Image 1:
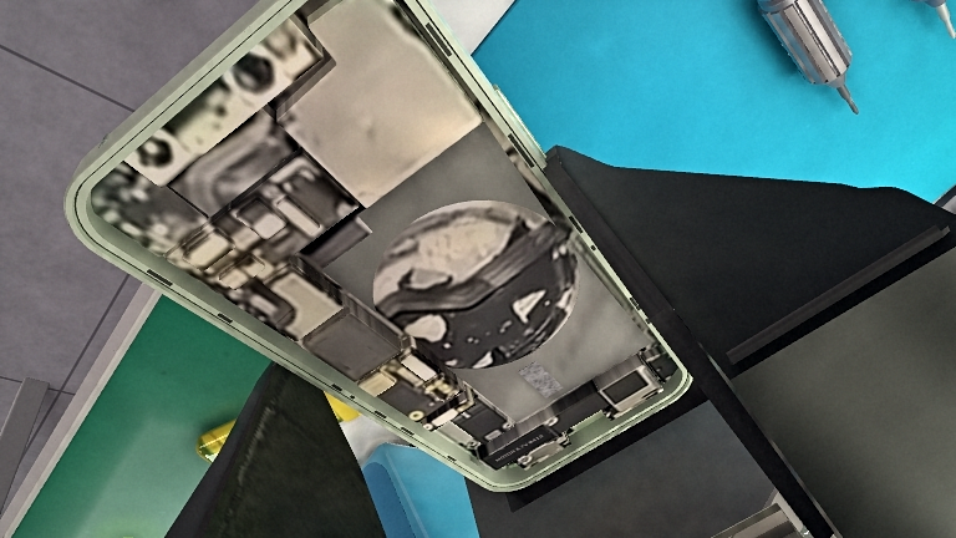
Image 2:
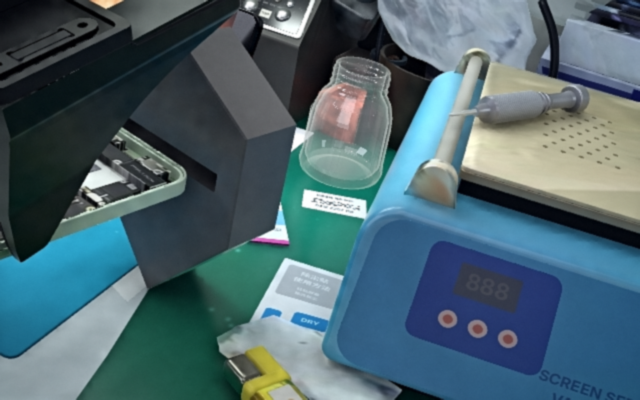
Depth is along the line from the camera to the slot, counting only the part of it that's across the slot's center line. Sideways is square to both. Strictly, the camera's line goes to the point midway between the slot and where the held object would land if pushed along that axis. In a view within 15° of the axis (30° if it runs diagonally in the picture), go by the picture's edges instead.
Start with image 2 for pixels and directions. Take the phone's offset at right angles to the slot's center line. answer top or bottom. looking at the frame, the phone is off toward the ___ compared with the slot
top

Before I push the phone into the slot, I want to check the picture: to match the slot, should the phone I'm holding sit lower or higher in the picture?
lower

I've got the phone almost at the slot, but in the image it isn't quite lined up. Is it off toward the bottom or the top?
top
